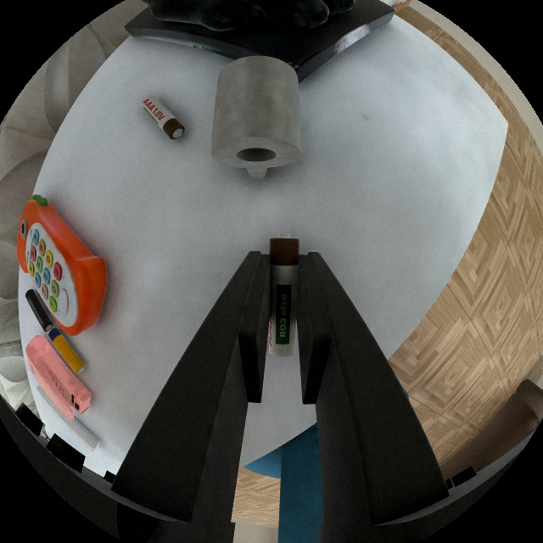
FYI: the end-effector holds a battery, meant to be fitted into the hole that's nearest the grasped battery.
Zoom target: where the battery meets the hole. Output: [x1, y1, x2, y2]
[190, 120, 440, 370]
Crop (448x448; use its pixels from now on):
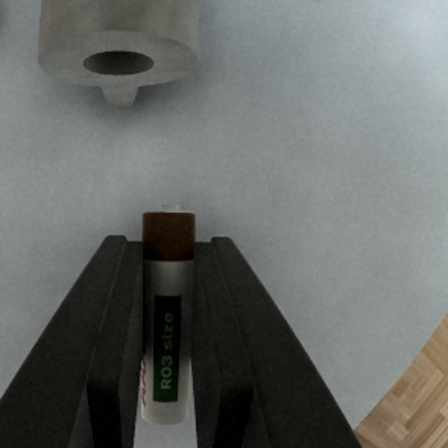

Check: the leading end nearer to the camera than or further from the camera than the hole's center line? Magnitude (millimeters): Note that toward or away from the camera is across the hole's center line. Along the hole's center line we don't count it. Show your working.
Leading end at x=169, y=204, hole at x=118, y=64
Gap along the axis ≈ 26.8 mm
Pushed straight in, it lands at x=168, y=68
Its miss has a component of 4.1 px further from the camera
Scale that way ≈ 1.81 px/mm
Offset = 4.1 / 1.81 = 2.3 mm
Final answer: 2.3 mm further

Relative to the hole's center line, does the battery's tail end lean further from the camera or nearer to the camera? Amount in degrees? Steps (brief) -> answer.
If it were straight, the battery would be seen about 90° from end-on
It's seen about 91° from end-on
Its tail end leans 91 - 90 = 1° further from the camera, so its leading end points nearer to the camera
Final answer: 1° further

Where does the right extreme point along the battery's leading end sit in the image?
x=194, y=205

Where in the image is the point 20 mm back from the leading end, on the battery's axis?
x=167, y=308

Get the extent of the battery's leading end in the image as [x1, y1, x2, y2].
[143, 204, 194, 205]

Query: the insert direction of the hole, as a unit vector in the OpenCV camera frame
[0.00, -0.98, -0.18]

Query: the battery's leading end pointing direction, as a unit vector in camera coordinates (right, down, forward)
[0.01, -0.98, -0.19]

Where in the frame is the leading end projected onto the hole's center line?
x=118, y=204
